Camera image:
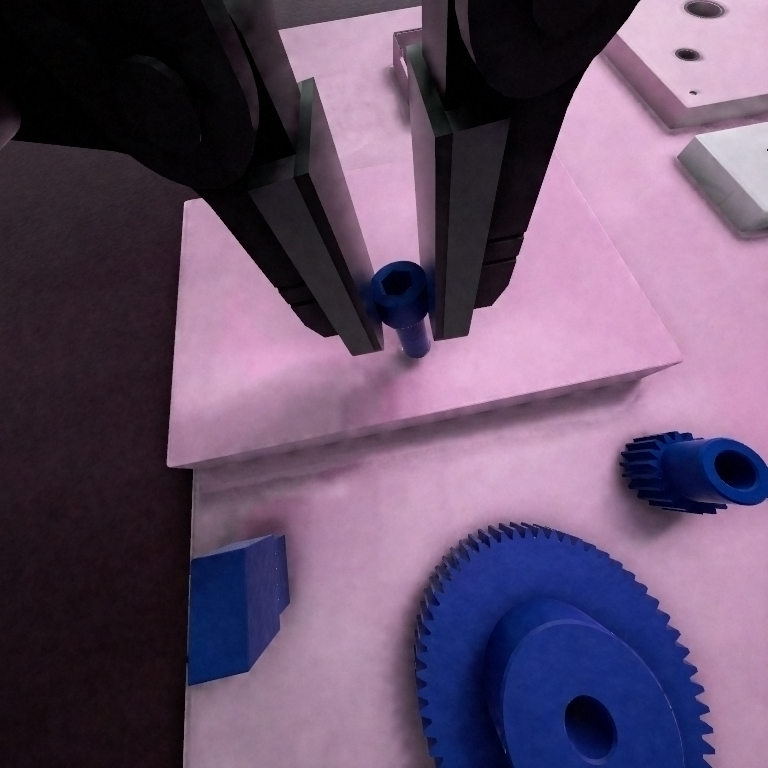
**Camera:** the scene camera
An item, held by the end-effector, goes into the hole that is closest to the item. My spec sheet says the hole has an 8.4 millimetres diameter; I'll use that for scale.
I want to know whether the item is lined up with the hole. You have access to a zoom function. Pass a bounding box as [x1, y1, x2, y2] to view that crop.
[380, 280, 500, 400]
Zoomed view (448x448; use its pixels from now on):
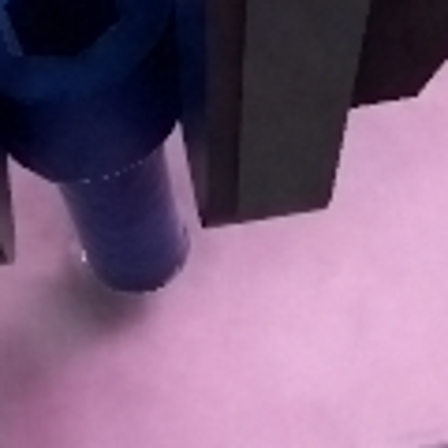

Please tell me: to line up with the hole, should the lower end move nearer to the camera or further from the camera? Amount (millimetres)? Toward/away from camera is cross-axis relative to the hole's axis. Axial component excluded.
further, 1.7 mm

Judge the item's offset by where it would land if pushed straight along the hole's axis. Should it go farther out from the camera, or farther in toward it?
Farther out from the camera, 1.7 mm.

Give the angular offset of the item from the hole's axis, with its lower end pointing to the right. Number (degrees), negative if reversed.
13

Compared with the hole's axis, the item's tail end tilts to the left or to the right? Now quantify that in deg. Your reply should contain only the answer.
left, 13°

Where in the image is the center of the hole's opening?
(135, 244)

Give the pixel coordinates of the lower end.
(135, 250)

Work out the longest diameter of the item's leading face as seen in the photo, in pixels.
100 px

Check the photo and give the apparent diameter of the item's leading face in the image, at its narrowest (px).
84 px

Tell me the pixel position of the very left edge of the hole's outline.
(83, 237)

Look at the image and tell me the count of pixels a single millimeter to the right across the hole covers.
12.3

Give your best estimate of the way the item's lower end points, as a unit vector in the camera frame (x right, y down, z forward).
[0.26, 0.37, 0.89]

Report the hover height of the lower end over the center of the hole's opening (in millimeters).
2.3 mm

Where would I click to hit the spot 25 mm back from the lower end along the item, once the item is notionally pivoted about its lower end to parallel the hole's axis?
(168, 45)

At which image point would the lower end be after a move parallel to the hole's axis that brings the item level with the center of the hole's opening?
(133, 263)
